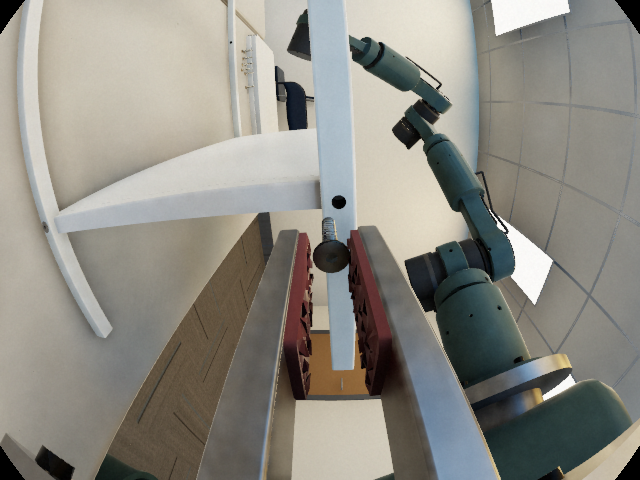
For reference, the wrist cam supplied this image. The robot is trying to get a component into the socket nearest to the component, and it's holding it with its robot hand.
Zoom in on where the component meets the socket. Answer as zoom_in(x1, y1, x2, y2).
zoom_in(260, 170, 380, 290)
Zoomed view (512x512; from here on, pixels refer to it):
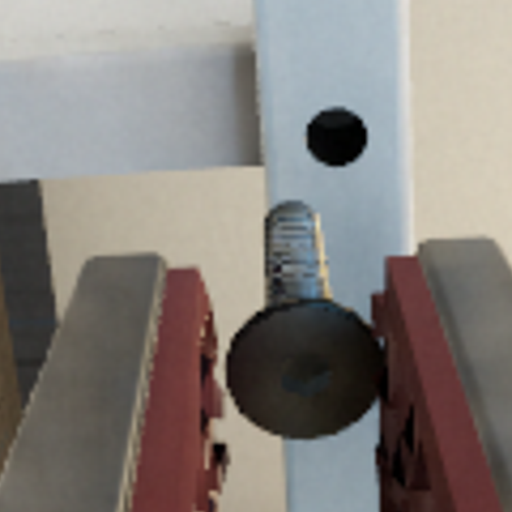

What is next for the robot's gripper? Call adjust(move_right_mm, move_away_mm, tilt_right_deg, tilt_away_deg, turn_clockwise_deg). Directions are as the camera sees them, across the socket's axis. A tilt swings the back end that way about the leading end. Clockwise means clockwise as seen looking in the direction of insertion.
adjust(4.2, -0.7, -3, 2, 0)

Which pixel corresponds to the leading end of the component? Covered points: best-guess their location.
(291, 224)

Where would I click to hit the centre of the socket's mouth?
(336, 137)

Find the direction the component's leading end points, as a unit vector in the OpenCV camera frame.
[-0.01, -0.43, 0.90]

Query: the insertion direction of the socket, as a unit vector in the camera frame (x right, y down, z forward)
[0.05, -0.46, 0.89]

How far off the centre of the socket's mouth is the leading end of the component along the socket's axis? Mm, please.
20.5 mm

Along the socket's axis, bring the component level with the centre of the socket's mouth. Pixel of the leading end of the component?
(295, 144)
